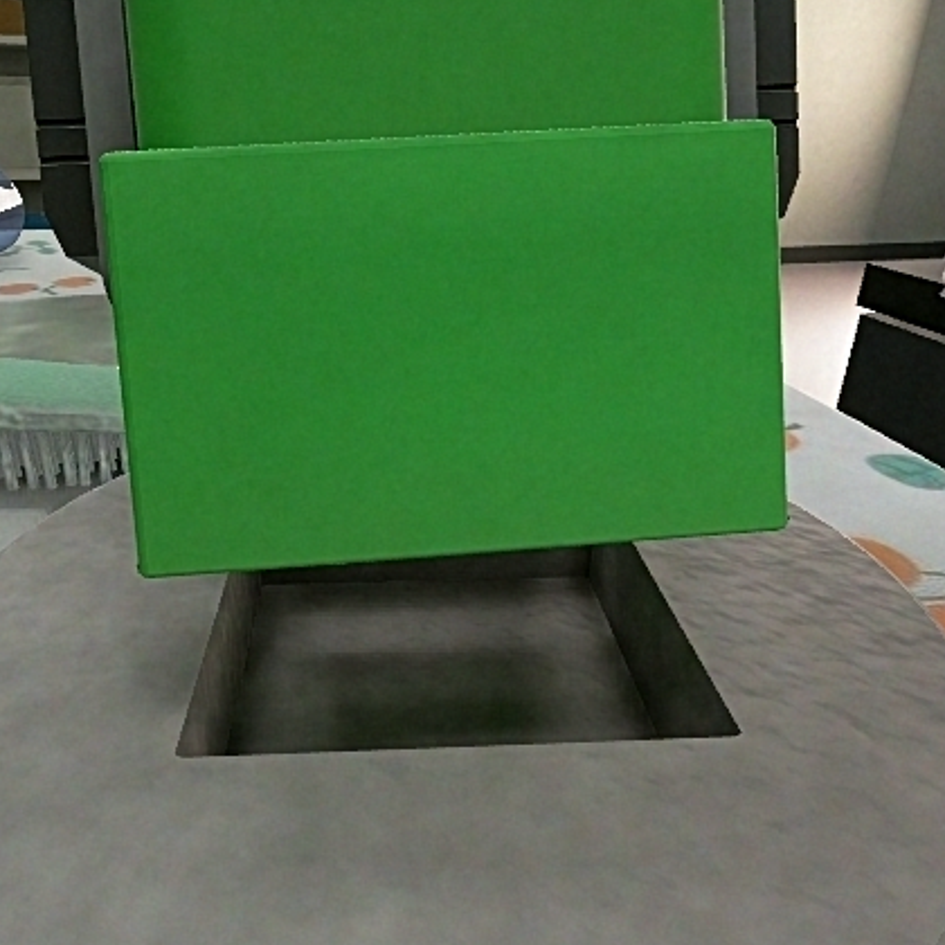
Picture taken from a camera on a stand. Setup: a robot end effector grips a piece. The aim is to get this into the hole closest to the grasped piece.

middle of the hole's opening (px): [442, 584]
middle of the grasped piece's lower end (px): [446, 515]
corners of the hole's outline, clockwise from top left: [253, 489], [599, 483], [743, 736], [173, 758]
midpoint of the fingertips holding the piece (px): [432, 284]
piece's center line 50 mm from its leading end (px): [420, 128]
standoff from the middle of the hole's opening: 15 mm
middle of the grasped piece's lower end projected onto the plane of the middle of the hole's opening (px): [443, 609]
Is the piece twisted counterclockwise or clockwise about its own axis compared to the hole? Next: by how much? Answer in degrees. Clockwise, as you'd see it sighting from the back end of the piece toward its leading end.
0 deg
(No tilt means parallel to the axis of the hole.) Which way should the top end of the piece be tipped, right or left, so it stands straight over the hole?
It should be tipped right.
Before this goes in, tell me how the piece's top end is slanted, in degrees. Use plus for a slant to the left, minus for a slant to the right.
+5°
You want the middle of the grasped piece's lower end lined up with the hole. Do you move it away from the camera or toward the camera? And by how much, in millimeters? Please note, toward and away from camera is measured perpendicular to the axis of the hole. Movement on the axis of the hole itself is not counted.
away, 6 mm
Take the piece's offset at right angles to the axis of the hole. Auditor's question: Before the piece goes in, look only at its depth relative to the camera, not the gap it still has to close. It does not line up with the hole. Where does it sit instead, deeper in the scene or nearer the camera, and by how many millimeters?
Nearer the camera, 6 mm
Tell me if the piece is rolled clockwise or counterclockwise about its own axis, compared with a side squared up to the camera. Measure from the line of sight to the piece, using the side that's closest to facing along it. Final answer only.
counterclockwise
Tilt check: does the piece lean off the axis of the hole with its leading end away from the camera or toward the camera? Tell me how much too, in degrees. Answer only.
toward, 22 deg
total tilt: 22 deg
